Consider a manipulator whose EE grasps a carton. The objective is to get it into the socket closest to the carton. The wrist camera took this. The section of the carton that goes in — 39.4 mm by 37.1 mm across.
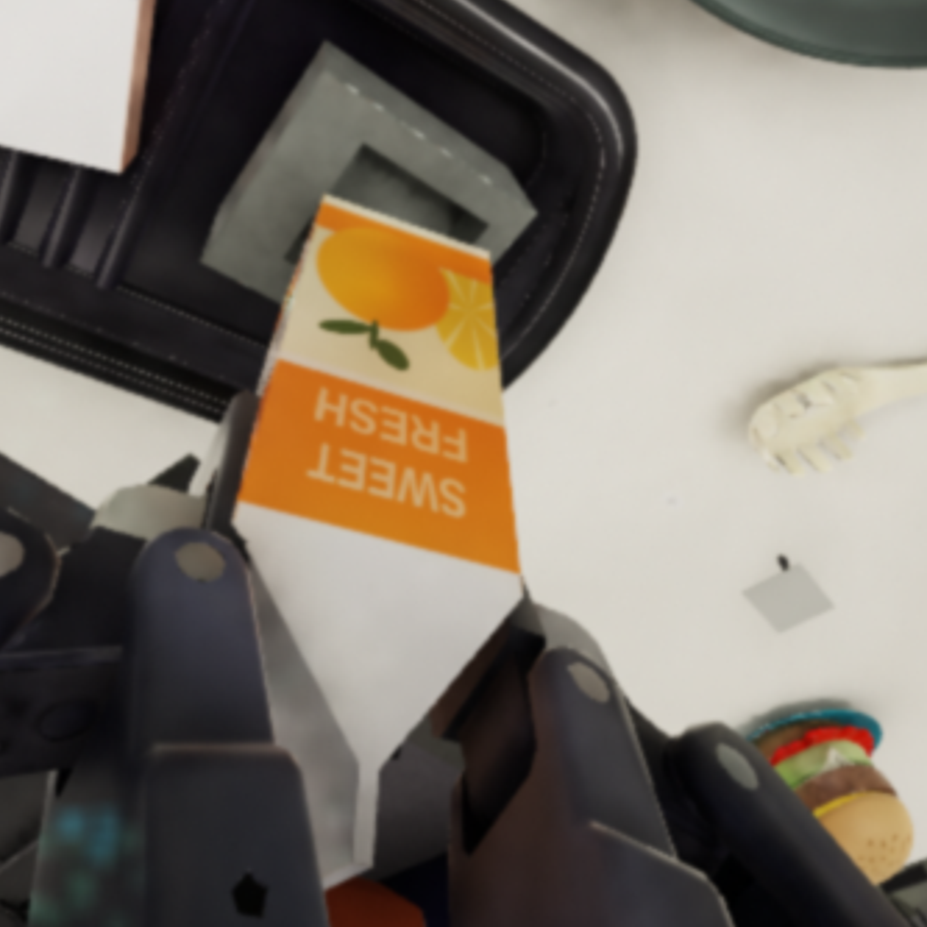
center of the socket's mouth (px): (386, 241)
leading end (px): (380, 282)
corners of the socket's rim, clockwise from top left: (363, 142), (490, 225), (405, 326), (281, 258)
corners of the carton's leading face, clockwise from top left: (324, 193), (490, 251), (426, 356), (280, 309)
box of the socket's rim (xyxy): [281, 142, 490, 326]
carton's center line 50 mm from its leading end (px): (357, 464)
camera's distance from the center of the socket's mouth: 17.1 cm
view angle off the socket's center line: 28°
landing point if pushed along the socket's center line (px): (375, 243)

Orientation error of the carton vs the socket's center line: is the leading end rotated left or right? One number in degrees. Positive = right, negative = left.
9

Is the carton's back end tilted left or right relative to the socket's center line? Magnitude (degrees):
left, 9°

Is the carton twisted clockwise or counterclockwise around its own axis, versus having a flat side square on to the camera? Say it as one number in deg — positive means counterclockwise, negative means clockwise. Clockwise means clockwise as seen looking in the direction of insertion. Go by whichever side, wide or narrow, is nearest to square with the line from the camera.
-15

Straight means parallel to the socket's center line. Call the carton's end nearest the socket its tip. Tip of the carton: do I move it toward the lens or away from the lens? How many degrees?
Away from the lens, 8°

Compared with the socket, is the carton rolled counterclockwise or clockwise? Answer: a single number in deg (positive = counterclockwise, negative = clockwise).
15

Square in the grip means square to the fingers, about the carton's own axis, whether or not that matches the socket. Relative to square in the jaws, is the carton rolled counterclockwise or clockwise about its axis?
counterclockwise

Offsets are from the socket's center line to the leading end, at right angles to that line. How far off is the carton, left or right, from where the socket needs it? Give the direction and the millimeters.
2.8 mm left
